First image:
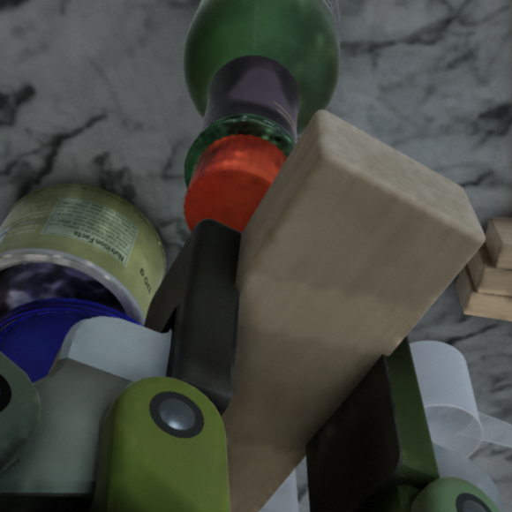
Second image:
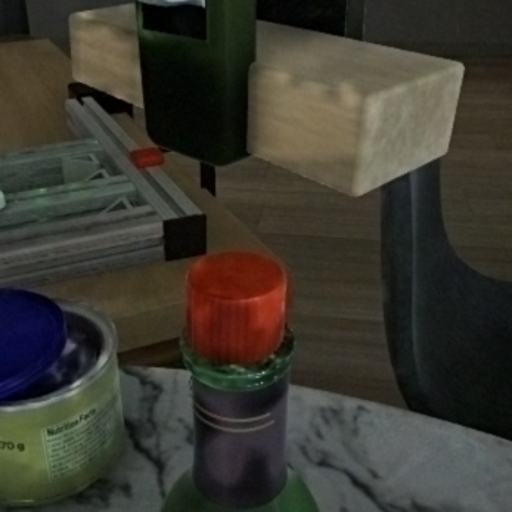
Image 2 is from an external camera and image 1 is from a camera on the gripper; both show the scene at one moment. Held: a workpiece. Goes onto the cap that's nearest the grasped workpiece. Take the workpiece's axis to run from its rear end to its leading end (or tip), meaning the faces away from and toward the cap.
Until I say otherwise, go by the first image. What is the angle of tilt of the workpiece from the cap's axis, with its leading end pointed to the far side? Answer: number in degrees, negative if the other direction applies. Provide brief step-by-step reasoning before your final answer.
If it were straight, the workpiece would be seen about 40° from end-on
It's seen about 38° from end-on
Its rear end leans 40 - 38 = 2° to the near side, so its leading end points to the far side
Answer: 2
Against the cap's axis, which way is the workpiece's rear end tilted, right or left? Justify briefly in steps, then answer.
Leading end at [266, 329]
10 mm back along its center line: [266, 369]
If it were straight, that would be at [263, 370]
The difference has a component of 2.2 px right
At about 6.47 px/mm, that's 2.2 / 6.47 = 0.3 mm
Its rear end leans asin(0.3 / 10) = 2° that way, so its leading end points left
Answer: right
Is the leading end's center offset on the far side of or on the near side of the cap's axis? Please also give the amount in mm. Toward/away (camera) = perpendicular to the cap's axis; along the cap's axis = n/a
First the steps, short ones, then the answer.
The first image: leading end at [266, 329], cap at [237, 216]
The second image: leading end at [236, 116], cap at [236, 273]
Let g be the gap along the axis, d the offset away from the first image's camera, and s the offset to the right in the first image
s ≈ 7.7 mm
In the first image it looks 17.7 mm out along the axis: 0.53 g + 0.85 d - 0.04 s = 17.7
In the second image it looks 29.8 mm out along the axis: 0.86 g + 0.2 d - 0.47 s = 29.8
Solving: g = 39.7 mm, d = -3.6 mm
Answer: near side, 3.6 mm
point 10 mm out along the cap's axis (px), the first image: [233, 242]
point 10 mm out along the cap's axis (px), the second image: [236, 234]
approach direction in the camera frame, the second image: [0.03, 0.91, 0.42]
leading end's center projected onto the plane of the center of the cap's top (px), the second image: [237, 293]
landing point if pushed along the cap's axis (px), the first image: [275, 206]
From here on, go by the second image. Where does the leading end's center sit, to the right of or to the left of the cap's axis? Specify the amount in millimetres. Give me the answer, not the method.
right, 0.2 mm
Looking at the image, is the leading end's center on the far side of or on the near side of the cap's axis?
near side
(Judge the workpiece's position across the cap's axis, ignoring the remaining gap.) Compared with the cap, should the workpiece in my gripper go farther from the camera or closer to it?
It should go farther from the camera.
